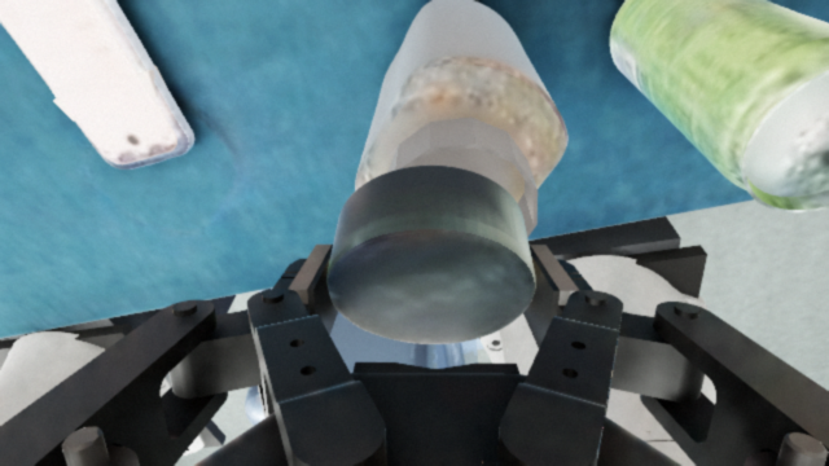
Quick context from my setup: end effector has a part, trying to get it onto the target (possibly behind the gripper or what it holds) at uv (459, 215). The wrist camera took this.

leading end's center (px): (430, 235)
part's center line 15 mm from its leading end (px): (430, 271)
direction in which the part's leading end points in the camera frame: [0.02, -0.76, 0.65]
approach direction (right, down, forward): [0.03, -0.60, 0.80]

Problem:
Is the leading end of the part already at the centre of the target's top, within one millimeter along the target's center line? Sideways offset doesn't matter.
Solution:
no
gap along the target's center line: 12 mm
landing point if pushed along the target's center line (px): (430, 214)

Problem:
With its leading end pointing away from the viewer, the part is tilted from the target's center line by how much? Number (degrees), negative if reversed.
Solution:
-12

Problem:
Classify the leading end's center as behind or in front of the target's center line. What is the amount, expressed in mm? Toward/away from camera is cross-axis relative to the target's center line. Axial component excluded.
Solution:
1 mm in front
